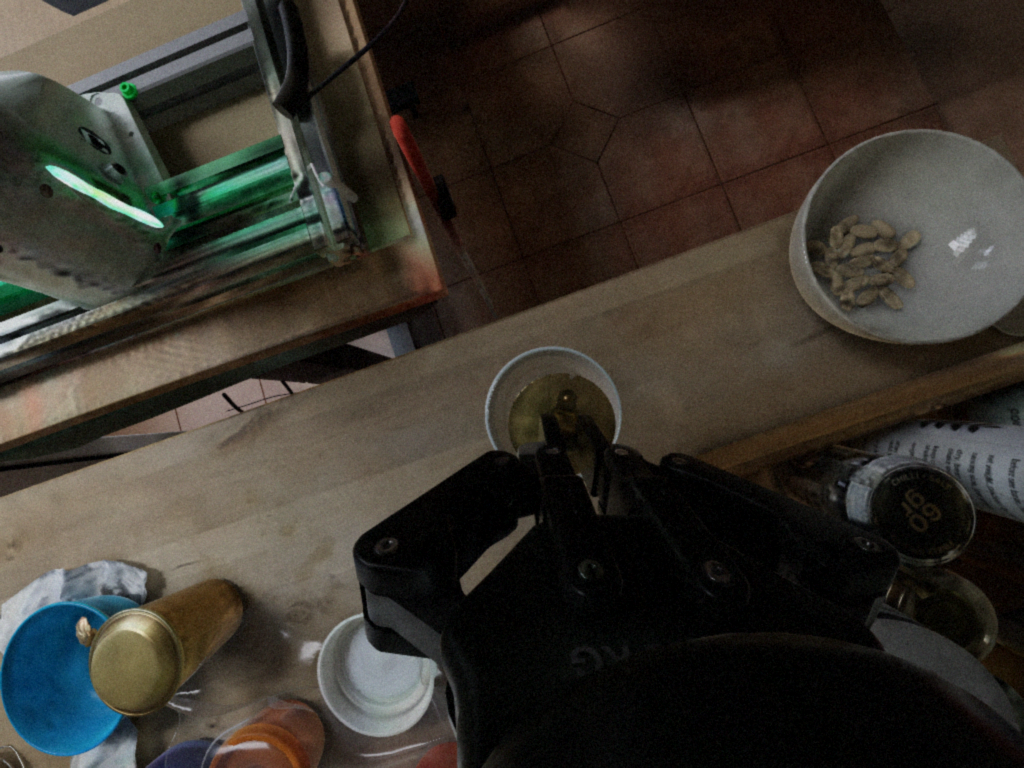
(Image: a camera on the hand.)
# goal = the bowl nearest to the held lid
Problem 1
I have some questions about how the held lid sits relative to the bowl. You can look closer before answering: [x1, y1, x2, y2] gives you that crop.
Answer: [420, 300, 690, 570]
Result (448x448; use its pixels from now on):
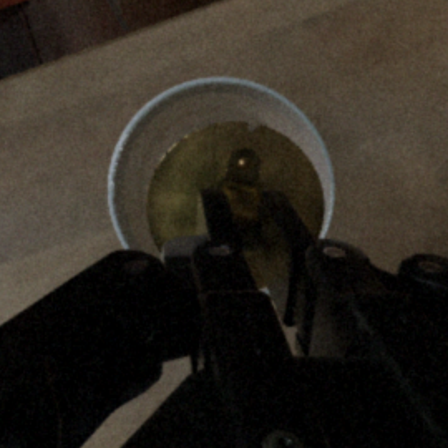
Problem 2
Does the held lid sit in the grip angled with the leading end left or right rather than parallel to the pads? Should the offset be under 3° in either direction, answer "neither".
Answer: right
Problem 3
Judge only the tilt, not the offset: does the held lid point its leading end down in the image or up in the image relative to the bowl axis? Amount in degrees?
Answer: 12° up
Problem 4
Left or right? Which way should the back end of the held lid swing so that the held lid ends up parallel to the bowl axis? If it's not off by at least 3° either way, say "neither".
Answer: neither
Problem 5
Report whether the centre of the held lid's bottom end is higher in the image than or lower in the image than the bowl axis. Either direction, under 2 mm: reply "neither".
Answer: lower
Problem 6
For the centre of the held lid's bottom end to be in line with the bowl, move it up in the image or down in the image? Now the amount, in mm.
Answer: 5.1 mm up
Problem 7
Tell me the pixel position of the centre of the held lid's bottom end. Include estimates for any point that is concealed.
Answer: (233, 207)
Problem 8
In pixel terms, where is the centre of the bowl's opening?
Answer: (220, 190)
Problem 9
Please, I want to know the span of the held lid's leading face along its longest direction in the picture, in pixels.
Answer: 177
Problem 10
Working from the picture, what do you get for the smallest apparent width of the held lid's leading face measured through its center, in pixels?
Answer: 169
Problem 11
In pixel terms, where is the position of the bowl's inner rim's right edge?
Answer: (330, 190)
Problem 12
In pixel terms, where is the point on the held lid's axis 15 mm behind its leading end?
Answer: (236, 220)
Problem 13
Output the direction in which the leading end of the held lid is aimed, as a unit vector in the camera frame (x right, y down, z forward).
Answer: [0.08, -0.15, 0.99]
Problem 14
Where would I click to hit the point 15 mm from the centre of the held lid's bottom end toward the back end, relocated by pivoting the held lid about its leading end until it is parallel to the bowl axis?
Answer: (236, 210)
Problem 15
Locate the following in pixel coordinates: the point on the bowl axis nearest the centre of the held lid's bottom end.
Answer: (222, 192)
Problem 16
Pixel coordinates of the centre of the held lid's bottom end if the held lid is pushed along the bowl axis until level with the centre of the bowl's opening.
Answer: (230, 203)
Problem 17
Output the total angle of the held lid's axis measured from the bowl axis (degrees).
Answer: 12
